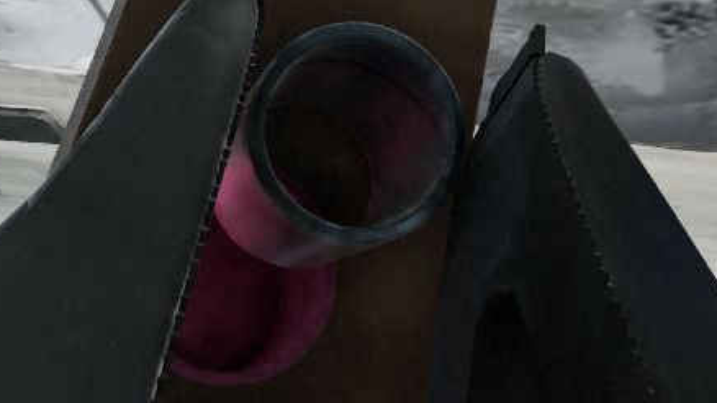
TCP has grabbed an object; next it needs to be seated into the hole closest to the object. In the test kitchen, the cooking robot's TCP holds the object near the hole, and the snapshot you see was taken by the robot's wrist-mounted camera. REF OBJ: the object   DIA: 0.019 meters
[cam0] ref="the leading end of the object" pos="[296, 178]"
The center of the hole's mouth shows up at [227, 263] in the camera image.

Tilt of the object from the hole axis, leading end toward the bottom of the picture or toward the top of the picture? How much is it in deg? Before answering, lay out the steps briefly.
Leading end at [296, 178]
20 mm back along its center line: [347, 140]
If it were straight, that would be at [377, 114]
The difference has a component of 28.5 px toward the bottom of the picture
At about 10.47 px/mm, that's 28.5 / 10.47 = 2.7 mm
Its back end leans asin(2.7 / 20) = 8° that way, so its leading end points toward the top of the picture
Answer: up, 8 degrees
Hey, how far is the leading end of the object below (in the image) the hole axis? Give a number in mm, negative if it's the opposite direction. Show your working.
Leading end at [296, 178], hole at [227, 263]
Gap along the axis ≈ 4.7 mm
Pushed straight in, it lands at [281, 191]
Its miss has a component of 78.1 px toward the top of the picture
Scale that way ≈ 8.97 px/mm
Offset = 78.1 / 8.97 = 8.7 mm
Answer: -8.7
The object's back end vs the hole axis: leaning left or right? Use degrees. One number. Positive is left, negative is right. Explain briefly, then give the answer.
Leading end at [296, 178]
20 mm back along its center line: [347, 140]
If it were straight, that would be at [377, 114]
The difference has a component of 28.5 px left
At about 10.33 px/mm, that's 28.5 / 10.33 = 2.8 mm
Its back end leans asin(2.8 / 20) = 8° that way, so its leading end points right
Answer: 8
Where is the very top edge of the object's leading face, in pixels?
[300, 93]
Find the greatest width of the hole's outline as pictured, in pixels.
213 px
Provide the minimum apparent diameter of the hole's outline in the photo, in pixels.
200 px
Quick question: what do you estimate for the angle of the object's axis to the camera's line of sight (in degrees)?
16 degrees
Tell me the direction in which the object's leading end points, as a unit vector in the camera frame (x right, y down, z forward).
[-0.27, 0.24, 0.93]
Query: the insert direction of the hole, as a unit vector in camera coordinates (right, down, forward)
[-0.40, 0.35, 0.85]
